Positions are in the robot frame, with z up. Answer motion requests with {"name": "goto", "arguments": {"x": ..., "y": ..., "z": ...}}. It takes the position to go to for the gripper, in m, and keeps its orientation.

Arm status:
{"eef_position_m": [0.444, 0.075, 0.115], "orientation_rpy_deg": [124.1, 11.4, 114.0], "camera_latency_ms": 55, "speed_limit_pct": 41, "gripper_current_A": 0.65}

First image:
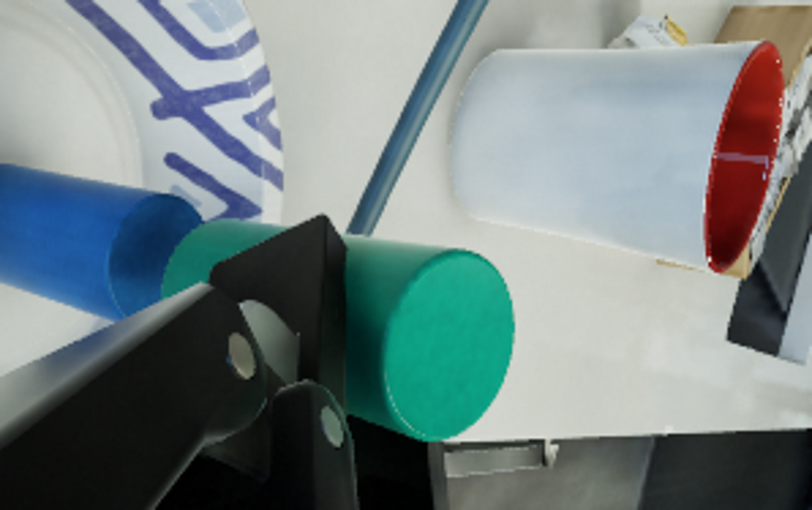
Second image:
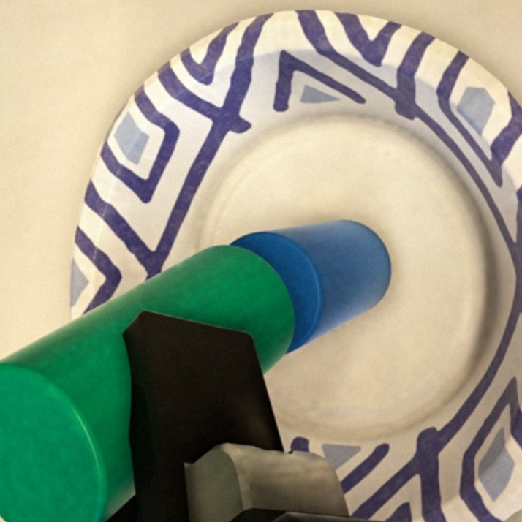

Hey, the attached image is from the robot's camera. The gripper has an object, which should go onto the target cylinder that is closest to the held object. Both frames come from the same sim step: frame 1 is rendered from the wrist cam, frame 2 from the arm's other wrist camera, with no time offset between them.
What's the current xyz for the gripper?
[0.444, 0.075, 0.115]
